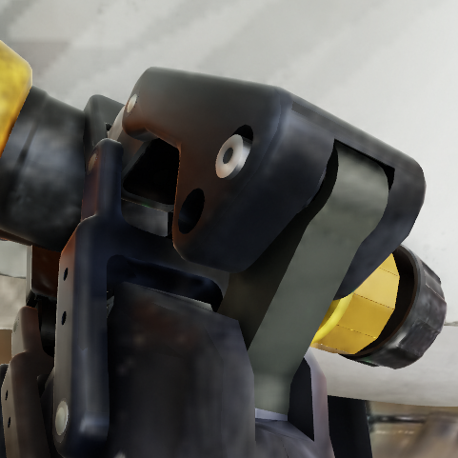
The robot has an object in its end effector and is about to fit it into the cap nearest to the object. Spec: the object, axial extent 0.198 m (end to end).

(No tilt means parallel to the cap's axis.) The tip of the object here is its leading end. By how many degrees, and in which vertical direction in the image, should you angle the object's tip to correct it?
7° down
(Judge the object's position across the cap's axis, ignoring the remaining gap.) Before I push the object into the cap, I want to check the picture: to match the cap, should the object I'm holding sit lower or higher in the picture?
higher
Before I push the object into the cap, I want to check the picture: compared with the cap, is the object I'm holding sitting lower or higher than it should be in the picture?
lower
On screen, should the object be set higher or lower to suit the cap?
higher
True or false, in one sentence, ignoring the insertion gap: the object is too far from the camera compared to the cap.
False, it is not too far from the camera.
